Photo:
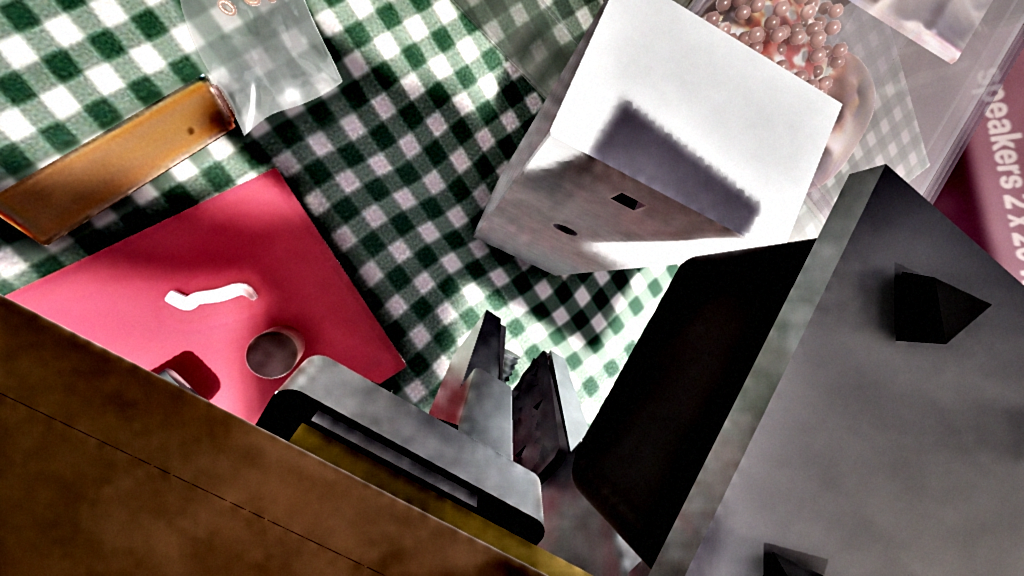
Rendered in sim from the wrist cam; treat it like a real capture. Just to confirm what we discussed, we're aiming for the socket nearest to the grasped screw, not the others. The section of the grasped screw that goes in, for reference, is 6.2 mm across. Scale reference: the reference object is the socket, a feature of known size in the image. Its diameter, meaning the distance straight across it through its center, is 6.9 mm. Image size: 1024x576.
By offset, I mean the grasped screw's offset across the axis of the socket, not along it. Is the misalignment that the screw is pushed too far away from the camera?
Yes
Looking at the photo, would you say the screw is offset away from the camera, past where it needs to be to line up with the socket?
Yes
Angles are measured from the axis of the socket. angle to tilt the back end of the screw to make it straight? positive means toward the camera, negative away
+7°
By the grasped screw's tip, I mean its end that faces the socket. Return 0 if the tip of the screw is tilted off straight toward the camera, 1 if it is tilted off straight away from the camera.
0
